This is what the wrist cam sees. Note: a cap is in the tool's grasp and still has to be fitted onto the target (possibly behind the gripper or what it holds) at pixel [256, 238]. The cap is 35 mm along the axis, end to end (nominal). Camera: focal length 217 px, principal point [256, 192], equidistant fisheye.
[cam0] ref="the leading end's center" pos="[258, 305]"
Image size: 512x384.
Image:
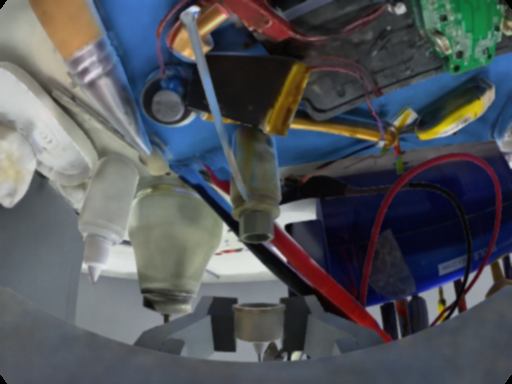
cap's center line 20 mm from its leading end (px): [259, 354]
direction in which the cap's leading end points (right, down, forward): [-0.01, -0.92, 0.39]
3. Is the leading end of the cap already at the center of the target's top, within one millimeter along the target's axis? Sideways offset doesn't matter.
no
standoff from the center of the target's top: 26.3 mm
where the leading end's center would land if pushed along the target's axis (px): [256, 239]
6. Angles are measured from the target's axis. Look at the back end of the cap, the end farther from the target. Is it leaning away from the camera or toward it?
Away
